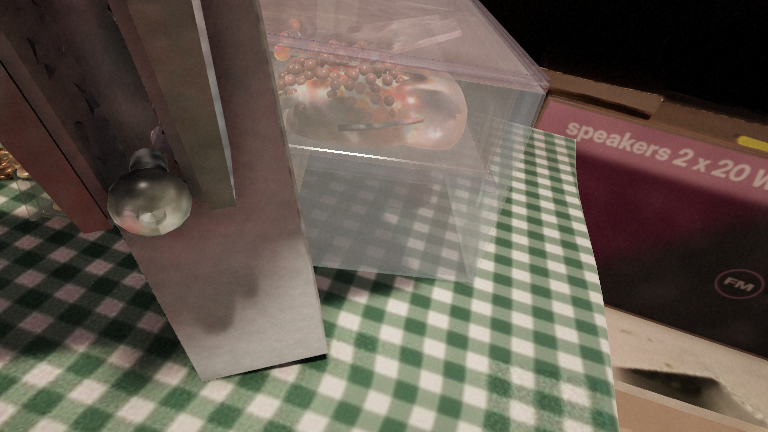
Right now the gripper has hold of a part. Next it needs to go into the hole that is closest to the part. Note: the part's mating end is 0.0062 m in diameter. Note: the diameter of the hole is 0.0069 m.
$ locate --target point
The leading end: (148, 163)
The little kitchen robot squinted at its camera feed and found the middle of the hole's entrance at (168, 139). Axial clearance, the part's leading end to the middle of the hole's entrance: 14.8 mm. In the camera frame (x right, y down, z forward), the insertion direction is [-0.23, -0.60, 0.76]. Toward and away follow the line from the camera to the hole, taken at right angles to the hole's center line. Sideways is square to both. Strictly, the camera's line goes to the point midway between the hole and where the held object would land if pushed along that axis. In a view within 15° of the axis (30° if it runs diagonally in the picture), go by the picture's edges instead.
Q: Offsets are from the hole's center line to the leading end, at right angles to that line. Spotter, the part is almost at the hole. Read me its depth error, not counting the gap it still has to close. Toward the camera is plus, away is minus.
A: +2.5 mm
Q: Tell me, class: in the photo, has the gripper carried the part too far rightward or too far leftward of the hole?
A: It has carried it too far leftward.
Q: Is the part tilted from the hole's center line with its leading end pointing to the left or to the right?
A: left
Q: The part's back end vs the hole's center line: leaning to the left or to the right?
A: right
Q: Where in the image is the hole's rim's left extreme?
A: (150, 133)
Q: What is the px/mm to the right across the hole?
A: 5.4
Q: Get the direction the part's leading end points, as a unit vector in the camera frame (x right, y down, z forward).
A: [-0.40, -0.59, 0.70]
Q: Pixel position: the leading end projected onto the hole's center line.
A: (157, 177)
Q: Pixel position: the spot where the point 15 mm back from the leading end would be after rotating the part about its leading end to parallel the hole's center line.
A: (132, 213)
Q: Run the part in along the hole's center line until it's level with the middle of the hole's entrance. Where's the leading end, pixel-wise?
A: (161, 125)
